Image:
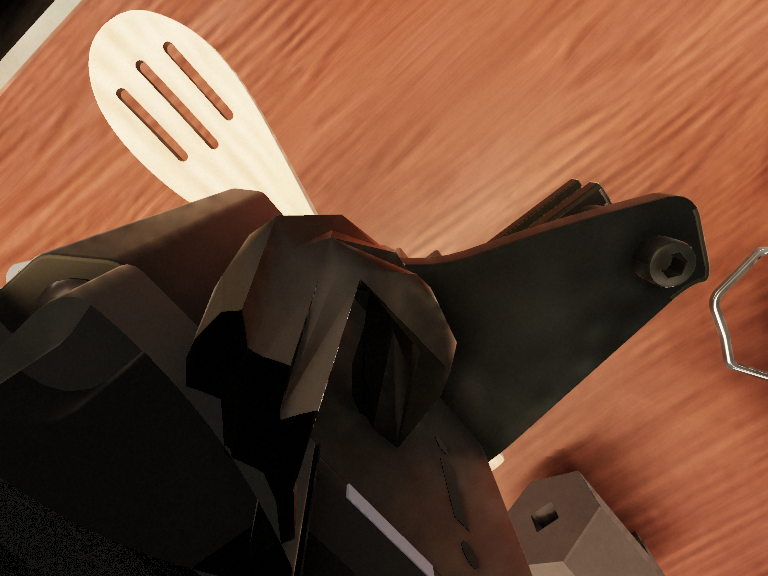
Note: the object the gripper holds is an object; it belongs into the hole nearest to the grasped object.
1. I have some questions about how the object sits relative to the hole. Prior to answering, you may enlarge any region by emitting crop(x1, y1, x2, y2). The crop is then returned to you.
crop(440, 400, 610, 570)
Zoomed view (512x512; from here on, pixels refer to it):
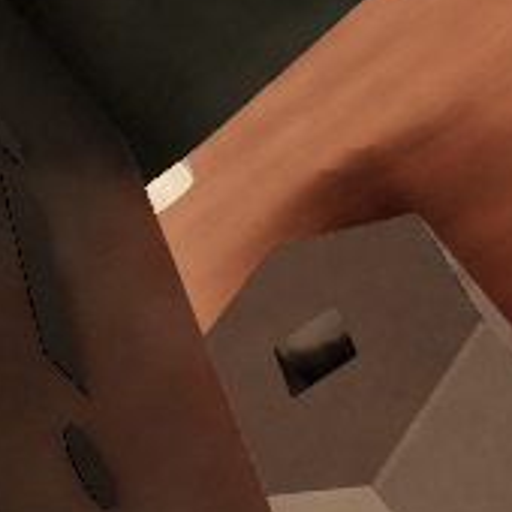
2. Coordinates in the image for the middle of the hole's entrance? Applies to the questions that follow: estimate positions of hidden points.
x=314, y=351
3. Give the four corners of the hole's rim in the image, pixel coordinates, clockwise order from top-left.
x=272, y=347, x=335, y=305, x=358, y=354, x=291, y=399
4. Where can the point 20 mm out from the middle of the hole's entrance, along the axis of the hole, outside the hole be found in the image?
x=187, y=202
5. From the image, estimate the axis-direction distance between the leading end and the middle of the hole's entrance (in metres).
0.0247 m
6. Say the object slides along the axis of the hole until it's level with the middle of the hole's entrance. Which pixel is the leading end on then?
x=326, y=374
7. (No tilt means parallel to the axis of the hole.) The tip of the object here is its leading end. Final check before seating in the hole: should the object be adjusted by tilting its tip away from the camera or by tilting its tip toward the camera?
It should be adjusted by tilting its tip 8° toward the camera.
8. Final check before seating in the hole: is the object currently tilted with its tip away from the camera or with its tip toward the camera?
It is tilted with its tip 8° away from the camera.
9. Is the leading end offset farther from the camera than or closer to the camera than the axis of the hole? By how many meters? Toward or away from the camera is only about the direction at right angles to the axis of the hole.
closer, 0.0036 m
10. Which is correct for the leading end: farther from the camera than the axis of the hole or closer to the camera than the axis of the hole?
closer
